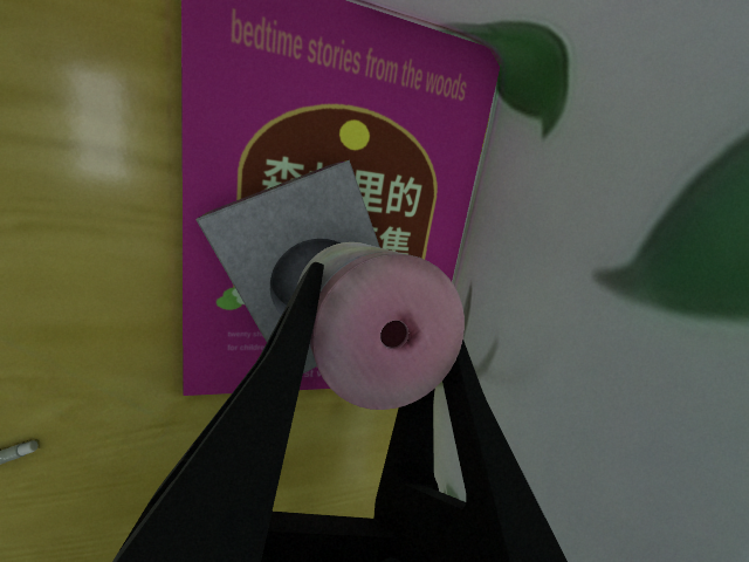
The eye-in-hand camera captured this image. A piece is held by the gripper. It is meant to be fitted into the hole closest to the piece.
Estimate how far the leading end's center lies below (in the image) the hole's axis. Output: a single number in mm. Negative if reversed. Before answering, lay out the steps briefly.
Leading end at (350, 295), hole at (320, 286)
Gap along the axis ≈ 25.3 mm
Pushed straight in, it lands at (338, 280)
Its miss has a component of 4.1 px toward the top of the picture
Scale that way ≈ 1.83 px/mm
Offset = 4.1 / 1.83 = 2.2 mm
Answer: -2.2
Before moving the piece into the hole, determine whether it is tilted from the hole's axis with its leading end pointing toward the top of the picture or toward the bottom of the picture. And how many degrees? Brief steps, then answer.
Leading end at (350, 295)
50 mm back along its center line: (388, 329)
If it were straight, that would be at (391, 348)
The difference has a component of 19.1 px toward the top of the picture
At about 2.93 px/mm, that's 19.1 / 2.93 = 6.5 mm
Its back end leans asin(6.5 / 50) = 7° that way, so its leading end points toward the bottom of the picture
Answer: down, 7 degrees
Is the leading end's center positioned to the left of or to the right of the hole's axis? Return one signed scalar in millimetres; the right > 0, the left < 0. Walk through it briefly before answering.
Leading end at (350, 295), hole at (320, 286)
Gap along the axis ≈ 25.3 mm
Pushed straight in, it lands at (338, 280)
Its miss has a component of 18.5 px to the right
Scale that way ≈ 1.91 px/mm
Offset = 18.5 / 1.91 = 9.7 mm
Answer: +9.7
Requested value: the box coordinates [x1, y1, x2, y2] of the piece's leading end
[295, 242, 399, 347]
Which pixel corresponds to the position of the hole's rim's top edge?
(317, 238)
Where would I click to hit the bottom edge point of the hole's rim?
(322, 329)
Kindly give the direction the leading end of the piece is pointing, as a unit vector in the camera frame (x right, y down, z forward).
[-0.30, -0.16, 0.94]
